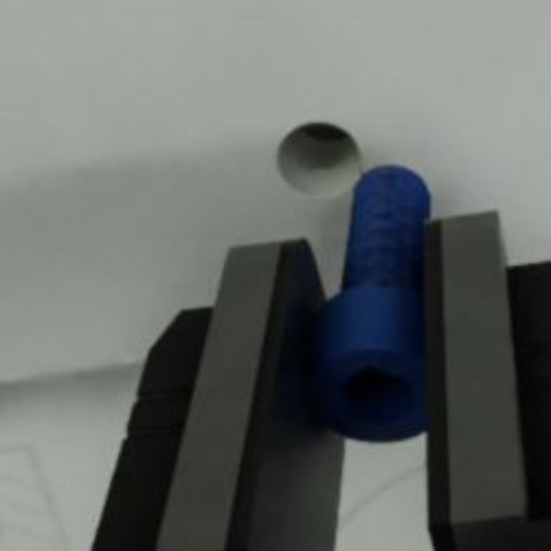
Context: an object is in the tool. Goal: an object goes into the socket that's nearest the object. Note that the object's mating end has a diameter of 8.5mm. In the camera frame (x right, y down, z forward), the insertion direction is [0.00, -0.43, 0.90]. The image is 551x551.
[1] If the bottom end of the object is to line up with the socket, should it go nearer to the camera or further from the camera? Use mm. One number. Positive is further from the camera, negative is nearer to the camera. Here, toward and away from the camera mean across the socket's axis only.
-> -0.6
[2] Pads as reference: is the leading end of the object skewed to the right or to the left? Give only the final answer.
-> Right
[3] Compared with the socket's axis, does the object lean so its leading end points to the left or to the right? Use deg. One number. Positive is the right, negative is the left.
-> +0.2
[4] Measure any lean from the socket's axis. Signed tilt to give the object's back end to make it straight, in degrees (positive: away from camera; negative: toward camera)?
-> -12.0°
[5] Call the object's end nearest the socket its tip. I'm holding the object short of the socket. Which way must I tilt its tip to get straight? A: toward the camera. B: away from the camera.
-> B
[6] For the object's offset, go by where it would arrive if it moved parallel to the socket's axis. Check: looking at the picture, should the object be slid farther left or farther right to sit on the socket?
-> Farther left
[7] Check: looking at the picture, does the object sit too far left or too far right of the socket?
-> Too far right
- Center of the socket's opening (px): (319,161)
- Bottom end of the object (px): (392,195)
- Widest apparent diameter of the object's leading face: 78 px
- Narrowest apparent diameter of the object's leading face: 59 px
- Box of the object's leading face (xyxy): [353, 164, 431, 224]
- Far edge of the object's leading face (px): (388,224)
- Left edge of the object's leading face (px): (352,191)
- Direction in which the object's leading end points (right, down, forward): [0.03, -0.61, 0.79]
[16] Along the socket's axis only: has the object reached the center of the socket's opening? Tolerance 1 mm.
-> No
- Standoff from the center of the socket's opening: 4.9 mm
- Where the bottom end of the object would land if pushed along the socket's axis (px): (393,173)
